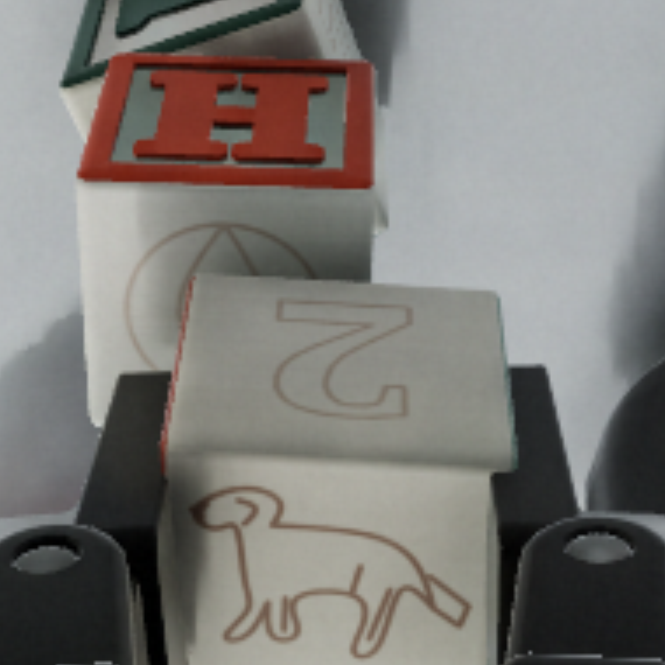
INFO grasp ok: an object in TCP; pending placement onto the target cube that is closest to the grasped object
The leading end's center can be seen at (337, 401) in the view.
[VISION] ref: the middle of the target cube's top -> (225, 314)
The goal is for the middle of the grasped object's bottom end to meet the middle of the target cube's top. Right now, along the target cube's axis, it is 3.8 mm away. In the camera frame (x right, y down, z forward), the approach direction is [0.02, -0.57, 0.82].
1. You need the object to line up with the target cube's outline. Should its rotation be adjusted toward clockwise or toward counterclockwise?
It should be adjusted toward counterclockwise.
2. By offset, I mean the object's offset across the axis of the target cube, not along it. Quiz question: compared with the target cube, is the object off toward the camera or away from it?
Away from it
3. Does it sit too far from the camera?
Yes.
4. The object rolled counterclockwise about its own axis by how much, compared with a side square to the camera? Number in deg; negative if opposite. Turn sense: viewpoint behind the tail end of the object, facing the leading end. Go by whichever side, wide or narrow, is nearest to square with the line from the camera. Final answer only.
-2
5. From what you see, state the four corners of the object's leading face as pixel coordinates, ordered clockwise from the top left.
(188, 267), (501, 285), (472, 524), (185, 509)
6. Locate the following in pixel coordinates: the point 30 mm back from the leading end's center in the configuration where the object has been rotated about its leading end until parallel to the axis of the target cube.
(332, 590)
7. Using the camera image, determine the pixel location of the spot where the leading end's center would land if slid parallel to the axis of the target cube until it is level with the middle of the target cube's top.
(337, 381)
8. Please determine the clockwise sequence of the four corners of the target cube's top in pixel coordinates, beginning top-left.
(72, 175), (376, 184), (365, 441), (87, 433)
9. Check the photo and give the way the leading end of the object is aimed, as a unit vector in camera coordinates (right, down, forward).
[0.02, -0.54, 0.84]
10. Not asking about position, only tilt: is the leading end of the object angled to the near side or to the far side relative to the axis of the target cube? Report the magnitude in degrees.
Far side, 1°
